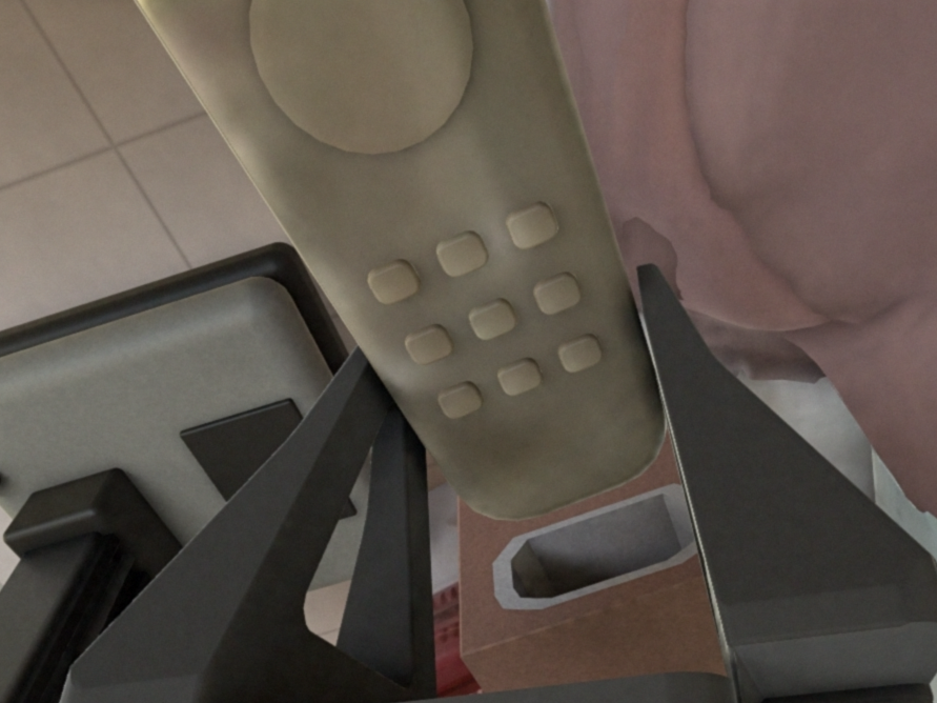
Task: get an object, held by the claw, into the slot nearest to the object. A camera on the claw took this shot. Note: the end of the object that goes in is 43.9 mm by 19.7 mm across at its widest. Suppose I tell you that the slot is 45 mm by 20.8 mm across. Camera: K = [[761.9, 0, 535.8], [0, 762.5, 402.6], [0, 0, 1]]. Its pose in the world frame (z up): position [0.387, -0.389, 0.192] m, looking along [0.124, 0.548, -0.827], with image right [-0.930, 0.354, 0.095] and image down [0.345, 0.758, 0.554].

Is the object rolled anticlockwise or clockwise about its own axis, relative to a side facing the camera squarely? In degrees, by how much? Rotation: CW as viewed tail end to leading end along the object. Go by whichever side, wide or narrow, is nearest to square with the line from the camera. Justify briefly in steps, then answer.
Across its leading end, its midline runs from [512, 506] to [640, 458]
Square to the camera, that would run from [513, 511] to [638, 454]
So it's rolled about 6° clockwise
So: 6° clockwise
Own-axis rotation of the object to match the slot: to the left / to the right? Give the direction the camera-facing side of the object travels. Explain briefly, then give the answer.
Across its leading end, its midline runs from [512, 506] to [640, 458]
Matched to the slot, that would run from [511, 505] to [641, 460]
So it's rolled about 2° to the right
So: left
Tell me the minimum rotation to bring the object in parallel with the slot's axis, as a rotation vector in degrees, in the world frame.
[5, 0, 0]
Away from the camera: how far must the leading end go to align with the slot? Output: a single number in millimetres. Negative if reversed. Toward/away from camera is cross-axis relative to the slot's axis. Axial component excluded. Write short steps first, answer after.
Leading end at [575, 483], slot at [601, 546]
Gap along the axis ≈ 30.2 mm
Pushed straight in, it lands at [618, 578]
Its miss has a component of 36.1 px nearer to the camera
Scale that way ≈ 3.24 px/mm
Offset = 36.1 / 3.24 = 11.1 mm
So: 11.1
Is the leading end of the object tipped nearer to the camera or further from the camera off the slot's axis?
further
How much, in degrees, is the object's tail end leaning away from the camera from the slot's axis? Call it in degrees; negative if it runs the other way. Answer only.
-5
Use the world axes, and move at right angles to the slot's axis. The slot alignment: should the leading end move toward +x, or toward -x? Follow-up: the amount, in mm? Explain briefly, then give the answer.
Move to the right ≈ -0.6 mm, along [-0.99, 0.01, -0.14]
Move further from the camera ≈ 11.1 mm, along [0.14, 0.00, -0.99]
x: -0.6 × -0.99 + 11.1 × 0.14 = 2.1 mm
So: 2.1 mm +x
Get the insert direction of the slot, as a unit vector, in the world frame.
[0.01, 1.00, 0.00]
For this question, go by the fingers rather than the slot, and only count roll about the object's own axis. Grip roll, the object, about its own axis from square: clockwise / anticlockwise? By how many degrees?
11° anticlockwise
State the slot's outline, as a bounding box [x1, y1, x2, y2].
[511, 496, 696, 598]
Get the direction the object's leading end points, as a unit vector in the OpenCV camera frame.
[0.33, 0.71, 0.62]
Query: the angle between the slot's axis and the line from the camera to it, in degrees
45
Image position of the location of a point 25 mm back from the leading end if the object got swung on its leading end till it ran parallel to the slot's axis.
[533, 386]
